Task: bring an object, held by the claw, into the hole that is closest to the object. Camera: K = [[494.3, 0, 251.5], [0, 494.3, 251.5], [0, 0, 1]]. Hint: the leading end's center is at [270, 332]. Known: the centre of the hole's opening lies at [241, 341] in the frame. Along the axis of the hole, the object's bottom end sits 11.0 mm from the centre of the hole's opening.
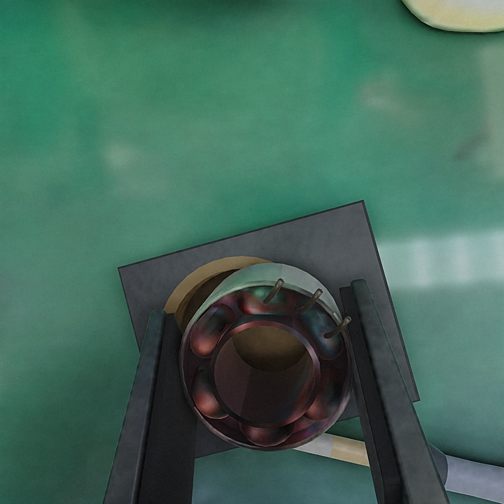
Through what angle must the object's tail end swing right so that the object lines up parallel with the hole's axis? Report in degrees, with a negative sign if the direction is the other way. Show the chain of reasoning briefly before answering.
Leading end at [270, 332]
30 mm back along its center line: [265, 365]
If it were straight, that would be at [269, 348]
The difference has a component of 3.9 px left
At about 3.89 px/mm, that's 3.9 / 3.89 = 1.0 mm
Its tail end leans asin(1.0 / 30) = 2° that way, so its leading end points right
=> 2
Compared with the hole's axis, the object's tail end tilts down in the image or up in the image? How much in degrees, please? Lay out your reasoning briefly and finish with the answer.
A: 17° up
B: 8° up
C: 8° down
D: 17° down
Leading end at [270, 332]
30 mm back along its center line: [265, 365]
If it were straight, that would be at [269, 348]
The difference has a component of 16.9 px down in the image
At about 3.91 px/mm, that's 16.9 / 3.91 = 4.3 mm
Its tail end leans asin(4.3 / 30) = 8° that way, so its leading end points up in the image
=> C
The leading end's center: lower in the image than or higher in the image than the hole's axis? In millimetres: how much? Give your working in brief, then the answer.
Leading end at [270, 332], hole at [241, 341]
Gap along the axis ≈ 11.0 mm
Pushed straight in, it lands at [271, 328]
Its miss has a component of 12.9 px up in the image
Scale that way ≈ 2.95 px/mm
Offset = 12.9 / 2.95 = 4.4 mm
=> 4.4 mm higher
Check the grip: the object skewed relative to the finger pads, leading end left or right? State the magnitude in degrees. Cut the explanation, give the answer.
0°
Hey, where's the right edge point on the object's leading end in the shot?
[342, 334]
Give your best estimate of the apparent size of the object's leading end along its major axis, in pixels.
142
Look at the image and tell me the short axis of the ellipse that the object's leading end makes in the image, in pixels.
137
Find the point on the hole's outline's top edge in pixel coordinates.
[241, 268]
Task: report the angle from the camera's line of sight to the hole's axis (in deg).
10
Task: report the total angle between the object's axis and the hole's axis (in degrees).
9
